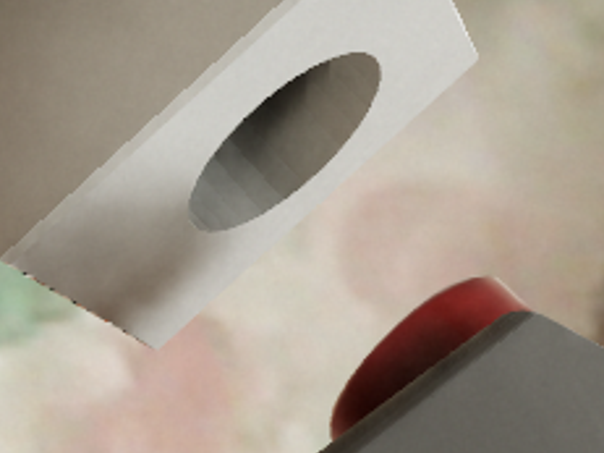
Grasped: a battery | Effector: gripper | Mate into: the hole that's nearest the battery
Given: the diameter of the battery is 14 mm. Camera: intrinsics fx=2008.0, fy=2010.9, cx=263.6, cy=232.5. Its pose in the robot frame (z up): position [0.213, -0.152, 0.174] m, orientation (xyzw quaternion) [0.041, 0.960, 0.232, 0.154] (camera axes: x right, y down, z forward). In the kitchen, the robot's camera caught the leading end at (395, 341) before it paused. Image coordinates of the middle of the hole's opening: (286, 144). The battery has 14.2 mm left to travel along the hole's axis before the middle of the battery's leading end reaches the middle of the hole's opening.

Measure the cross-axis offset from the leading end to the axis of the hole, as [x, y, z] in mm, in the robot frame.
[-2.2, -1.6, -1.4]
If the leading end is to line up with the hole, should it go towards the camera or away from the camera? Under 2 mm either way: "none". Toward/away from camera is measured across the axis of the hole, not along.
none
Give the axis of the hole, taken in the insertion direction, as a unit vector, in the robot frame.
[0.69, -0.57, -0.44]
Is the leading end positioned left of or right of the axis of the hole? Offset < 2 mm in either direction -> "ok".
Left
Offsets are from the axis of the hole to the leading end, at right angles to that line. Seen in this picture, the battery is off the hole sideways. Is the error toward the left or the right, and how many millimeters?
Toward the left, 3.1 mm
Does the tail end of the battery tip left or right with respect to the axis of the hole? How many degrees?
Right, 3°
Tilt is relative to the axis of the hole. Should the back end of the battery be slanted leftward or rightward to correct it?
It should be slanted leftward.
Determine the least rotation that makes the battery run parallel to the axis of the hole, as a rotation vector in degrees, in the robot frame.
[-1, 1, -3]
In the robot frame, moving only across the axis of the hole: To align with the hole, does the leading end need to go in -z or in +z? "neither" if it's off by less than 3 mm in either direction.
neither
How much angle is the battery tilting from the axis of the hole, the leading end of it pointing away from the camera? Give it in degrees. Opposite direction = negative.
1
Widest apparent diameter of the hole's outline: 248 px
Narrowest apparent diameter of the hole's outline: 90 px
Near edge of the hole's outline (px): (255, 107)
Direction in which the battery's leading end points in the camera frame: [-0.66, -0.66, 0.36]
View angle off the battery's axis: 74°
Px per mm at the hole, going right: 16.0
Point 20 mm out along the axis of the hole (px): (497, 377)
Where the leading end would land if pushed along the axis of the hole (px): (250, 177)
